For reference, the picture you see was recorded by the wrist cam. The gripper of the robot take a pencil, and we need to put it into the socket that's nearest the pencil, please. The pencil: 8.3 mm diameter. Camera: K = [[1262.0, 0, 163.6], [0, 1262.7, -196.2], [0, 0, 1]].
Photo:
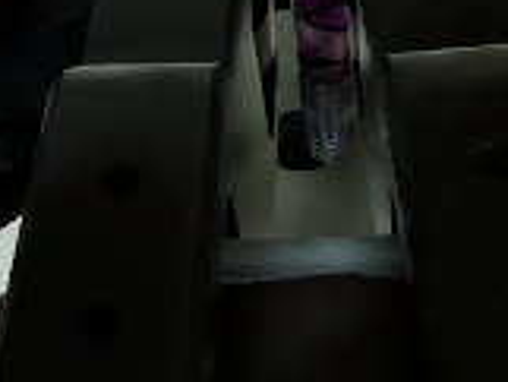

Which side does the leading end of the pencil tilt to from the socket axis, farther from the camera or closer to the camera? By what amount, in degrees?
farther, 3.8 degrees

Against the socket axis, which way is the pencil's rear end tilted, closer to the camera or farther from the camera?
closer

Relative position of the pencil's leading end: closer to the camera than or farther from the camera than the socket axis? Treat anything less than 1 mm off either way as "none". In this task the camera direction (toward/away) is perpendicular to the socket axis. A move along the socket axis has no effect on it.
closer
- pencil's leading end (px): x=334, y=145
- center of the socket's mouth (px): x=301, y=139
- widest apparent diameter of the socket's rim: 79 px
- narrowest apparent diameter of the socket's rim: 62 px
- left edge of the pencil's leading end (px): x=306, y=148
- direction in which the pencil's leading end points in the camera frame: [0.14, 0.78, 0.61]
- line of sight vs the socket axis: 40.9 degrees

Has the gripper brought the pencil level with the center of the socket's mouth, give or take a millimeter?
yes
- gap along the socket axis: 0.000 m
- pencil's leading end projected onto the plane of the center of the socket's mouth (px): x=334, y=147
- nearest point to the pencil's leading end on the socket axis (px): x=301, y=138
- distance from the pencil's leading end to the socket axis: 0.005 m
